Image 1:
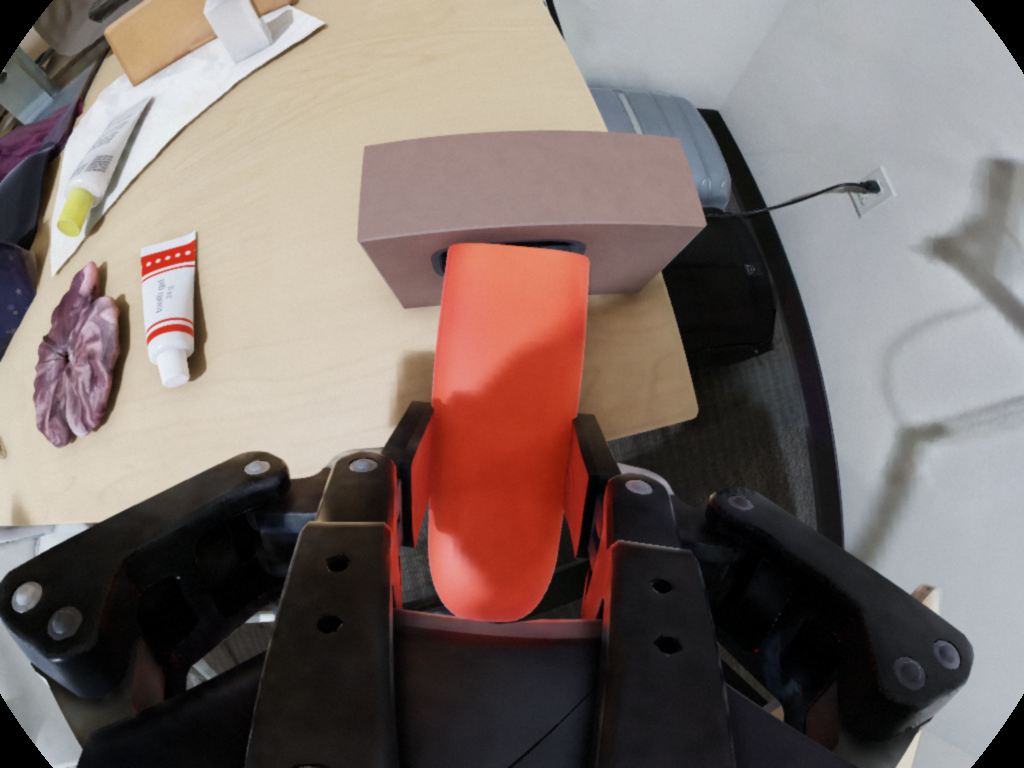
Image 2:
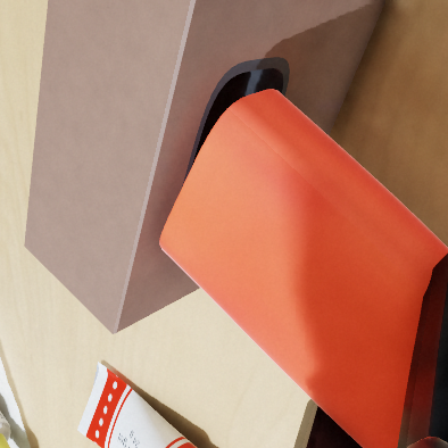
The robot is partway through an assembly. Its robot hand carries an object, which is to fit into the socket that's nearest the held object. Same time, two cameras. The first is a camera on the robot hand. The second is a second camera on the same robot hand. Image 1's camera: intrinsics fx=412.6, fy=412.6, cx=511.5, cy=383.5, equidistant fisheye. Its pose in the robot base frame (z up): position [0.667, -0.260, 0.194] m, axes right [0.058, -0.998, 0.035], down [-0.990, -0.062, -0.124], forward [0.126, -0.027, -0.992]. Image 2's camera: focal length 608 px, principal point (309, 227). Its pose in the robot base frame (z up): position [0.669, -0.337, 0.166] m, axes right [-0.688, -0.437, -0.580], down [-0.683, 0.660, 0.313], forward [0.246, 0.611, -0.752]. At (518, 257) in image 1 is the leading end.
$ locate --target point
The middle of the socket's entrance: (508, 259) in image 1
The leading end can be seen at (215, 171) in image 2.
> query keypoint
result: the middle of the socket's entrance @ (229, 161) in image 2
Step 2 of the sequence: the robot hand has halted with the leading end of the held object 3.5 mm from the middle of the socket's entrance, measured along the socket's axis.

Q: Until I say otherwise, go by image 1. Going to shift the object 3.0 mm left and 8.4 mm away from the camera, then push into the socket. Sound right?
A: Not yet. Swing the object's tail end 10° right and 4° toward the camera, pivoting on its leading end. Then make that move, and slide it straight in.
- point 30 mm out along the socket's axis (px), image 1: (517, 352)
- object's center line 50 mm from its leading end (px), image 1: (503, 430)
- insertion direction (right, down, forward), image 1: [-0.09, -0.99, 0.12]
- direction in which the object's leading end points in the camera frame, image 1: [0.09, -1.00, 0.05]
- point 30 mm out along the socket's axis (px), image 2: (336, 244)
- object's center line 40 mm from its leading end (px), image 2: (363, 312)
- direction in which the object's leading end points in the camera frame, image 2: [-0.72, -0.67, 0.17]
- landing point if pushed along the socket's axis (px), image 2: (202, 162)
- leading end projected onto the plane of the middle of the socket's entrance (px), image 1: (517, 246)
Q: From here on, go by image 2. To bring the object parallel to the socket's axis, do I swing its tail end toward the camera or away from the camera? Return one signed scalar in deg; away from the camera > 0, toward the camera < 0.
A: -10
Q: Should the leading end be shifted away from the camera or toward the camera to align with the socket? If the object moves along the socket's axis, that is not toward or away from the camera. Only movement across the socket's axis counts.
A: away
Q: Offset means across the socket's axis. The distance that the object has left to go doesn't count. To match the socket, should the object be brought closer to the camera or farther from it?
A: Farther
